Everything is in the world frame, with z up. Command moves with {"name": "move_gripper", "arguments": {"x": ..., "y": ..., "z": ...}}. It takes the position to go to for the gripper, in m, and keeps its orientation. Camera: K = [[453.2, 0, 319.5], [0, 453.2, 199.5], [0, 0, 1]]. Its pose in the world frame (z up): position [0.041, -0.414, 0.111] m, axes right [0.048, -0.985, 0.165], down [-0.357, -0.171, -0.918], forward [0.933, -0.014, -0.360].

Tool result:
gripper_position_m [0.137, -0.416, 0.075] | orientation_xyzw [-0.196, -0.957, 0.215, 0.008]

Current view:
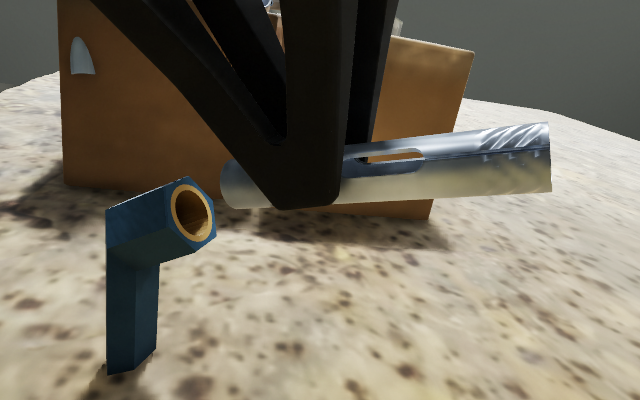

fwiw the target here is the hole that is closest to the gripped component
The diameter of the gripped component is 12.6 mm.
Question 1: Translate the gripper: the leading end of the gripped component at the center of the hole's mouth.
{"name": "move_gripper", "arguments": {"x": 0.146, "y": -0.403, "z": 0.061}}
